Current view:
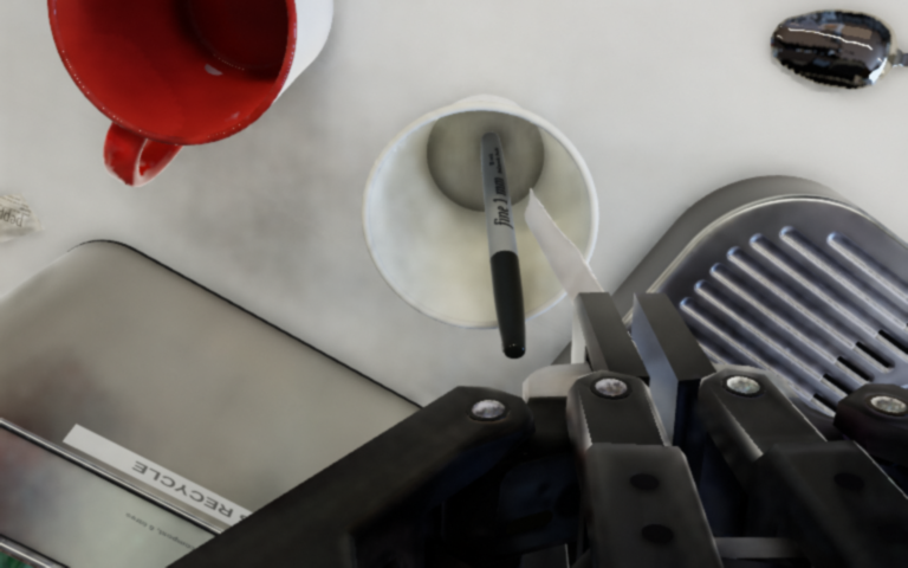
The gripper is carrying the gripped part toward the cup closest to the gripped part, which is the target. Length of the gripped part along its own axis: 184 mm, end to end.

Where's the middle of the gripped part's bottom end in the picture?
(530,208)

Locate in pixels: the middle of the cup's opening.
(478,222)

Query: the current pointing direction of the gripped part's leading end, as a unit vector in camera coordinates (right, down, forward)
[-0.01, -0.26, 0.97]

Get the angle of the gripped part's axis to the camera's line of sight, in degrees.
11.6

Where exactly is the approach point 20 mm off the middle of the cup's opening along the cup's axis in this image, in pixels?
(477,238)

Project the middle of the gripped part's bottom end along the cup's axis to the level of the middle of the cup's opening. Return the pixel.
(530,207)

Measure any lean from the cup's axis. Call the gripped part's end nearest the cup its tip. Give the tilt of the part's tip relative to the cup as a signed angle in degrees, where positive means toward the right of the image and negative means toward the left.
-4.0°

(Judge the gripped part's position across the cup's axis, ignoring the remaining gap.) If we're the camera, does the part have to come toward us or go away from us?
away from us

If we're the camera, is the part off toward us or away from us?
toward us

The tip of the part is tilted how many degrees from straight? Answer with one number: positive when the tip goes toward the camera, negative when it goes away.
-5.7°

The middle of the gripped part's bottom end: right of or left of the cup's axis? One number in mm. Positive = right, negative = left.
19

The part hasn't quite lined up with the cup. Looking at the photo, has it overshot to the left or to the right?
It has overshot to the right.
